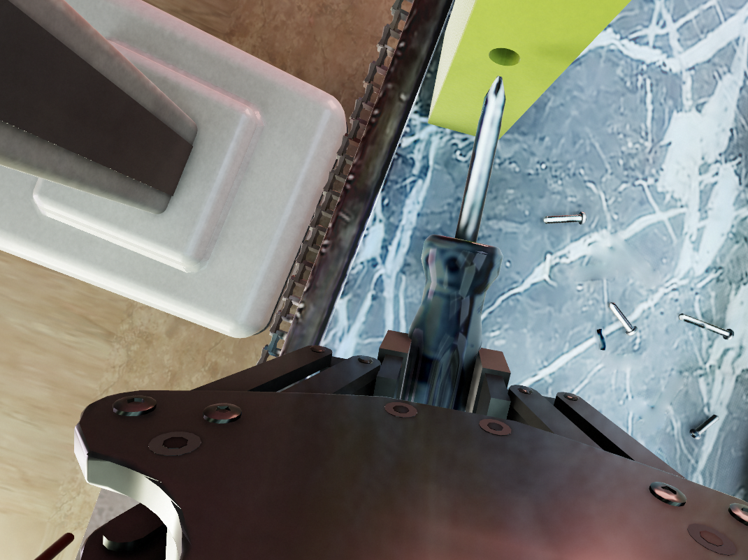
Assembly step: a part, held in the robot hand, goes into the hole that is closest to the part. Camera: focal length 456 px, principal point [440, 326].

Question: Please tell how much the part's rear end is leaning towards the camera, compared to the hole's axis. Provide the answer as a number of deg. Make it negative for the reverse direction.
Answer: -7
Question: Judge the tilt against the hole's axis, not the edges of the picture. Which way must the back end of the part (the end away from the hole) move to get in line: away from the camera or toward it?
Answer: Toward it
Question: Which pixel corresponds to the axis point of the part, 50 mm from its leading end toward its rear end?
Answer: [457, 277]
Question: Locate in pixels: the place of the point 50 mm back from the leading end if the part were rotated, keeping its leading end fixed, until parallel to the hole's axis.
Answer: [458, 278]
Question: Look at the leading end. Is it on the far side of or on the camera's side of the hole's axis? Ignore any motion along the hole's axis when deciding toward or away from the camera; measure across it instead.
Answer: camera's side
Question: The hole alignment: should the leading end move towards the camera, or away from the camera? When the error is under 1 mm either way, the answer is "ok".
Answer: away
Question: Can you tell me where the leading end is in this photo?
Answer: [499, 76]
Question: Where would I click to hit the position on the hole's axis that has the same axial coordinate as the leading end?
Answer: [498, 85]
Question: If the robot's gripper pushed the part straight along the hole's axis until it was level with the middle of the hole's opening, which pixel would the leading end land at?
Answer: [505, 47]
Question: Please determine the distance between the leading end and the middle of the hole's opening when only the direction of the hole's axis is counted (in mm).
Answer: 7.0 mm
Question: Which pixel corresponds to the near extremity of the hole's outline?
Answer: [506, 48]
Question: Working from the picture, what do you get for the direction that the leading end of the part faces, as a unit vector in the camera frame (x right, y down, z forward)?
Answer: [0.20, -0.96, -0.18]
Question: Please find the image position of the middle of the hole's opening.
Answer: [504, 57]
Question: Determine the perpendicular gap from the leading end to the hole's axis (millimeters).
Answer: 4.2 mm
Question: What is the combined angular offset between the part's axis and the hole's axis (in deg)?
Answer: 7°
